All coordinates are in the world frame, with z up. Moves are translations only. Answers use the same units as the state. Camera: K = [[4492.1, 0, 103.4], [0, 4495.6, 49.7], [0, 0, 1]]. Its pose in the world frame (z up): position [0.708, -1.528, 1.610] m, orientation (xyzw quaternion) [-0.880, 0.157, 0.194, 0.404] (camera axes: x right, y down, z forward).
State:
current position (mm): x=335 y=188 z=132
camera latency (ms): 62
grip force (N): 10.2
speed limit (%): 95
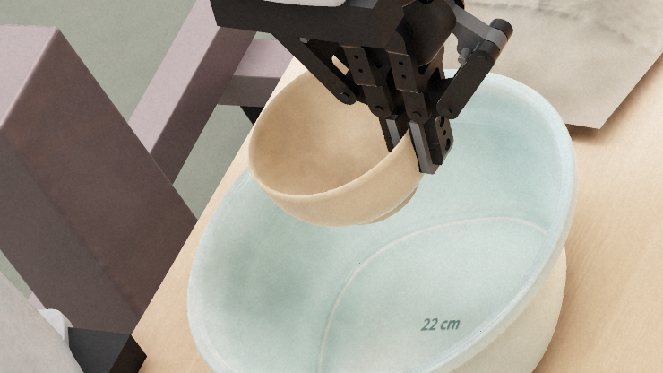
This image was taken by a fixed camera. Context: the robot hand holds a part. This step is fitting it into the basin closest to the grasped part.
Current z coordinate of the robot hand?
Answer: 132 mm
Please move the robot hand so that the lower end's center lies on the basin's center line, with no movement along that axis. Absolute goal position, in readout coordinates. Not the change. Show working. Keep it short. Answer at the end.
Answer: Now at x=335 y=188 z=132
Move by x=-12 y=-7 z=0
x: 335 - 12 = 323
y: 188 - 7 = 181
z: 132 + 0 = 132
=> x=323 y=181 z=132
